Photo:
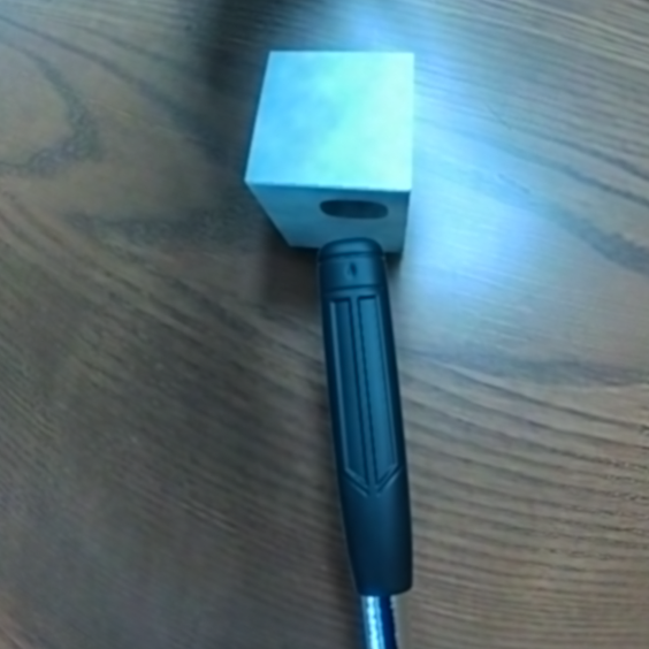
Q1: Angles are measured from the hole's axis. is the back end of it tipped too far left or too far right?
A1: right
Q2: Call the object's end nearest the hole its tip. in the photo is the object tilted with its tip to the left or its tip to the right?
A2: left
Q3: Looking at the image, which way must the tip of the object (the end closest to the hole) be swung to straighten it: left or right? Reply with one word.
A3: right
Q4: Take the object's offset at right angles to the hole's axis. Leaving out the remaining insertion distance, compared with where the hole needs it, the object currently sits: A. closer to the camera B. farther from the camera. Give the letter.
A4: A
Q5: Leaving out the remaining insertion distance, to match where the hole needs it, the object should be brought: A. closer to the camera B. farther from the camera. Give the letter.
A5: B
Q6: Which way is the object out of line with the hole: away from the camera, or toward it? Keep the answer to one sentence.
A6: It is out of line toward the camera.
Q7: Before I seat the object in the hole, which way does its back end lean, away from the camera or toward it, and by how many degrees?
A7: Toward the camera, by 7 degrees.
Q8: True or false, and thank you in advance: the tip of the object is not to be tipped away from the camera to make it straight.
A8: True
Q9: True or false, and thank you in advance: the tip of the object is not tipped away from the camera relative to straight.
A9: False
